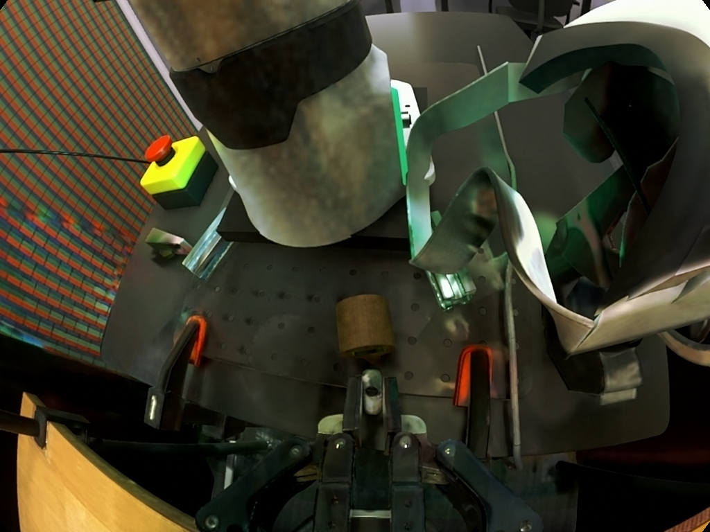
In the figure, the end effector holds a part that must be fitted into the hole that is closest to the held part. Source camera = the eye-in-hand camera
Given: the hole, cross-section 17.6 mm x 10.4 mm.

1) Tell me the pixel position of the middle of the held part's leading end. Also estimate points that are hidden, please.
[371, 369]
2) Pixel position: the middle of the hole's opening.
[368, 352]
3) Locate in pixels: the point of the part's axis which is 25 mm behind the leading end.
[372, 412]
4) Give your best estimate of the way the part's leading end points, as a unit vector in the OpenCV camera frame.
[-0.01, -0.89, 0.45]
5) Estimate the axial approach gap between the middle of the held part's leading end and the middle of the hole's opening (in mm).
9.7 mm
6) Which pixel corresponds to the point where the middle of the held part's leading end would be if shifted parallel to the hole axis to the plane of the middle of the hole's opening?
[369, 353]
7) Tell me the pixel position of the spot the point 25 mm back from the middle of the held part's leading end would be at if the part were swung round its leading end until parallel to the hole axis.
[376, 412]
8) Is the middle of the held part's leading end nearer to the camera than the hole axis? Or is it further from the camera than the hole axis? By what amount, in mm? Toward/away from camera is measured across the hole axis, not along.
Can't tell exactly from this view: probably between 2.0 mm nearer and 9.0 mm further. A closer look or another angle would help.
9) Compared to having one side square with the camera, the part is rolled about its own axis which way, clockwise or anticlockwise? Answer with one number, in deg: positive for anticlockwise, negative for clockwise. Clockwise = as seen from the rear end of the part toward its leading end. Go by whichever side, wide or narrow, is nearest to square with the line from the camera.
-1.6
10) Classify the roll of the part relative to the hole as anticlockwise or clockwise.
clockwise
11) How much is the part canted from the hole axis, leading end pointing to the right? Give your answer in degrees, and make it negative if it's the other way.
+5.6
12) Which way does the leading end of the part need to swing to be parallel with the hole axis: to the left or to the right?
left
